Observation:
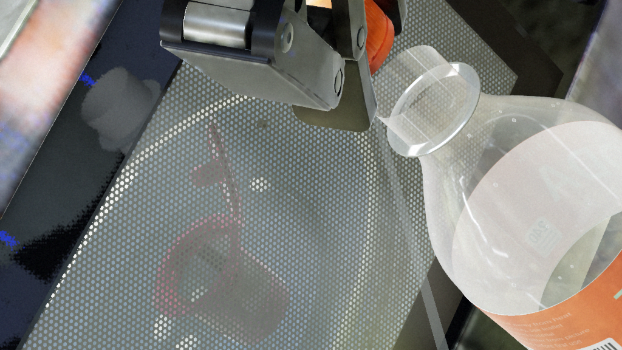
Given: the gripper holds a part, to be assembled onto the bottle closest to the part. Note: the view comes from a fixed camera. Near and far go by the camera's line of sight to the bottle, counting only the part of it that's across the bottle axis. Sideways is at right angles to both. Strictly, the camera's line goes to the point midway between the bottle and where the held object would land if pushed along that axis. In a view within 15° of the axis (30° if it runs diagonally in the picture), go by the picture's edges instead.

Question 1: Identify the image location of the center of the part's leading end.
(349, 55)
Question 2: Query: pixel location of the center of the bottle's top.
(431, 107)
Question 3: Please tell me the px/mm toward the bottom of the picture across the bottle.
3.5
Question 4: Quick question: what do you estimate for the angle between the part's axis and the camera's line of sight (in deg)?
57 degrees
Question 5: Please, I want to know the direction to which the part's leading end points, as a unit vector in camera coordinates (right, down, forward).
[0.59, 0.57, 0.58]
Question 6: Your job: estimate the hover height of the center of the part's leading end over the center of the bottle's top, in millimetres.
34.6 mm
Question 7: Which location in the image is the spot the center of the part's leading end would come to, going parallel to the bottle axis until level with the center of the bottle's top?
(424, 125)
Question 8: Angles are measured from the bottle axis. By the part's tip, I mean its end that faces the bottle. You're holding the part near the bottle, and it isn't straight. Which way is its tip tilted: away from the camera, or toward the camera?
away
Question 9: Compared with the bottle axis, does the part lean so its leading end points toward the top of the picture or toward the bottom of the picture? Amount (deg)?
down, 3 degrees
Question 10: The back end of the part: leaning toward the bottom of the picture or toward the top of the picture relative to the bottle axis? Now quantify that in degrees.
up, 3 degrees
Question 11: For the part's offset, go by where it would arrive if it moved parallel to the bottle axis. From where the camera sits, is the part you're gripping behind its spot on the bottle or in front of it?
In front
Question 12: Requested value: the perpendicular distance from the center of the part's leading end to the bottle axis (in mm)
6.6 mm
